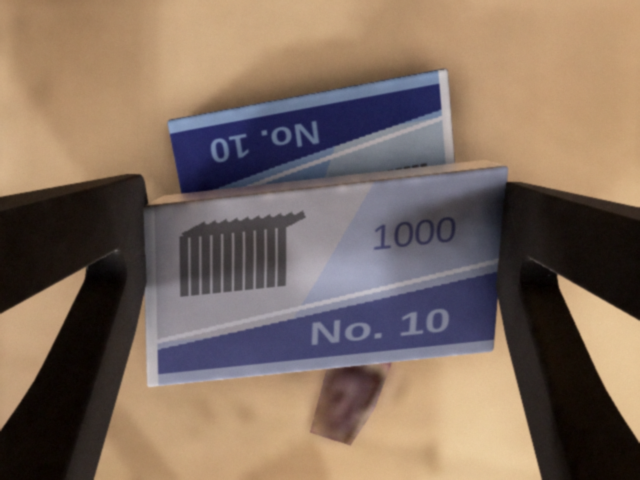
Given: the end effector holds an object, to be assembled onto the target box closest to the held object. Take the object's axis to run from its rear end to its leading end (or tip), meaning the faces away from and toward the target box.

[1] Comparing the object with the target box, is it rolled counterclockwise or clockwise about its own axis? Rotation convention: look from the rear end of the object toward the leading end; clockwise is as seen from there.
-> Clockwise
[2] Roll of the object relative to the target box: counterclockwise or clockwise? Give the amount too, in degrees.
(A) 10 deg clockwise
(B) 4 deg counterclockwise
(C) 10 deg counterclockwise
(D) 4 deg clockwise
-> D
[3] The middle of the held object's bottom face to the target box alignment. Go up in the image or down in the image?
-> Up
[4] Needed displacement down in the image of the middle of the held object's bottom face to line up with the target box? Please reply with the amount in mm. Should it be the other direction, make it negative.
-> -14.3
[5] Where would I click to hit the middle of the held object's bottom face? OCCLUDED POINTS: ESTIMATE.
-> (319, 262)
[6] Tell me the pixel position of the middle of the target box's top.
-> (318, 185)
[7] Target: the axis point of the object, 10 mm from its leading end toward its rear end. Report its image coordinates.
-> (320, 276)
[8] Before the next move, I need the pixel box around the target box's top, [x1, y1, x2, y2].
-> [159, 66, 469, 292]
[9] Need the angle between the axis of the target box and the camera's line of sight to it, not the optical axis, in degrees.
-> 8 deg
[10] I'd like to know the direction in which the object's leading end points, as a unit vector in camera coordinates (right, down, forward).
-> [-0.01, -0.21, 0.98]
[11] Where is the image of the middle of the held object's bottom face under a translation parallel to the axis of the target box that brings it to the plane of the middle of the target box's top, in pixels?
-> (320, 256)
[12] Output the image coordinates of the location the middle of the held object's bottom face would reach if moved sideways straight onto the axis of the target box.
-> (318, 188)
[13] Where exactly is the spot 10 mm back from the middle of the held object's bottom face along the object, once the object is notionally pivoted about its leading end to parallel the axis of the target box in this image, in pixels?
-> (319, 277)
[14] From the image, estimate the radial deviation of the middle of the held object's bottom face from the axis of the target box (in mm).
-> 14.3 mm
